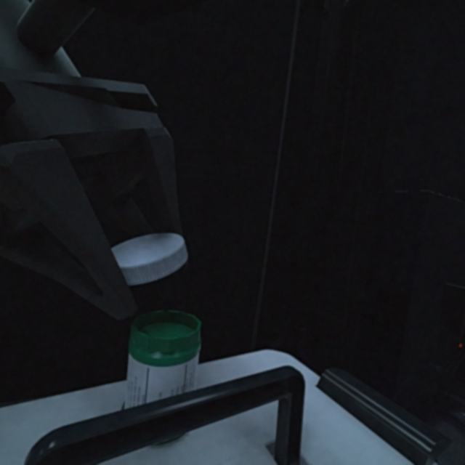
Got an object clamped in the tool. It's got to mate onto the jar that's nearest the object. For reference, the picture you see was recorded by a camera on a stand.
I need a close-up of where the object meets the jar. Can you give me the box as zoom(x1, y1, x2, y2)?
zoom(50, 200, 250, 400)
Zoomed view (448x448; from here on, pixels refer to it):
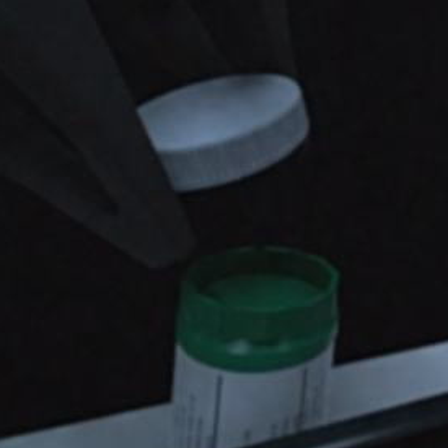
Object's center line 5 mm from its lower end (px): x=215, y=123
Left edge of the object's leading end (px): x=128, y=162
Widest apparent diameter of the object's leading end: 188 px
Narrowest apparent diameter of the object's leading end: 70 px
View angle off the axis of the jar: 66 degrees
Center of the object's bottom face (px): x=220, y=142
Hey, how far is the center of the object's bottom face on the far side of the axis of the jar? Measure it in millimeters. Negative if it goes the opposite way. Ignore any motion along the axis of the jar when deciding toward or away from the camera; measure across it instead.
5.0
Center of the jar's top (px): x=263, y=275
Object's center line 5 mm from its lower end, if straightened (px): x=222, y=121
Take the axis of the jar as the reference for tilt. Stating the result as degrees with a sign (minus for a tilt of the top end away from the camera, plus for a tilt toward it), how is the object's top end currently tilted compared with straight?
+13°
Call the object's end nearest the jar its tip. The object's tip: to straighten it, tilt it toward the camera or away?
Toward, by 13°.
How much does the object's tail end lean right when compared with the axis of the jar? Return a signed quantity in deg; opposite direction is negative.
-17
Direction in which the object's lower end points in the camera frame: [0.13, 0.93, 0.34]
